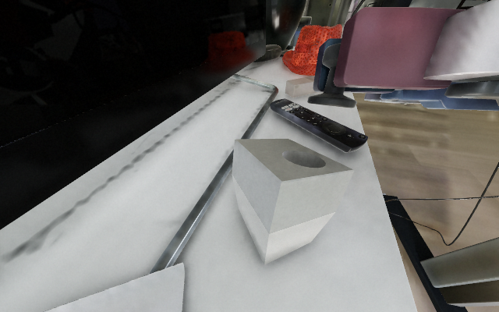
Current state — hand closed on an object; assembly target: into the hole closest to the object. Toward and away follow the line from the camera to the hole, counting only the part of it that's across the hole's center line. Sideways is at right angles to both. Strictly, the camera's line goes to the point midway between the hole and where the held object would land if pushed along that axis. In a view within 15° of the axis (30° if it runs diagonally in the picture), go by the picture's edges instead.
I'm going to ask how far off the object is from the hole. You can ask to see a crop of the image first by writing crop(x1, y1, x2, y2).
crop(230, 50, 380, 200)
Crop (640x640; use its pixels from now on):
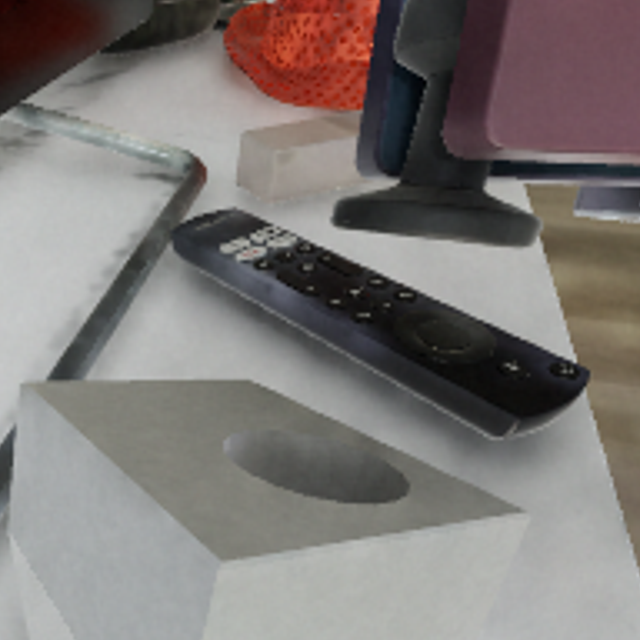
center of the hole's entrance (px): x=312, y=462
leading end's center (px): x=425, y=239
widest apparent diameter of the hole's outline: 190 px
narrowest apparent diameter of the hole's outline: 60 px
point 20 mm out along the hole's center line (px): x=360, y=294
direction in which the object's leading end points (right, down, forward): [-0.11, 0.92, 0.37]
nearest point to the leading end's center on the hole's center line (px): x=377, y=233
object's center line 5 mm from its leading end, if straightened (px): x=440, y=189
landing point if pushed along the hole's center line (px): x=356, y=460
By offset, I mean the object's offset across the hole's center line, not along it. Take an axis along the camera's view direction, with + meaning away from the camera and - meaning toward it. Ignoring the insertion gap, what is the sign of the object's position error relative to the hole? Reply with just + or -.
+
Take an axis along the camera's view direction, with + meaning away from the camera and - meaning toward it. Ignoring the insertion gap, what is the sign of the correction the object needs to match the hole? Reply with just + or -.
-
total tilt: 1 degree
